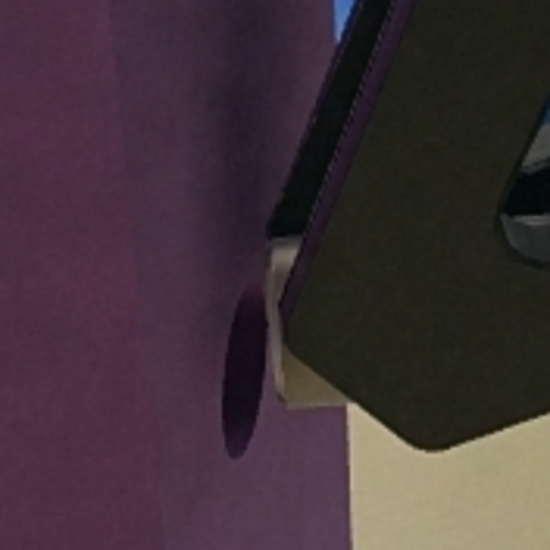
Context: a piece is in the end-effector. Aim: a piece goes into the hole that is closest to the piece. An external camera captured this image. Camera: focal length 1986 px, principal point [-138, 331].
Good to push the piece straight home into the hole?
Not yet. Tilt the piece's rear end 10° toward the bottom of the picture and 10° to the near side, pivoting on its leading end. Move the piece 3.5 mm toward the bottom of the picture and 6.8 mm to the far side. Then push it straight in.
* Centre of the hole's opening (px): [245, 370]
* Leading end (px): [273, 323]
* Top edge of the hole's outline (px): [255, 280]
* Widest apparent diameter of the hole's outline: 182 px
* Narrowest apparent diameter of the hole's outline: 41 px
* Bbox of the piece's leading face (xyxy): [265, 239, 280, 408]
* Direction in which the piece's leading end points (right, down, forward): [-0.97, 0.08, 0.24]
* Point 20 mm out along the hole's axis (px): [531, 402]
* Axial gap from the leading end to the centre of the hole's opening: 3.1 mm
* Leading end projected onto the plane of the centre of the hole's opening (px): [229, 319]
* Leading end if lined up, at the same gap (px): [287, 375]
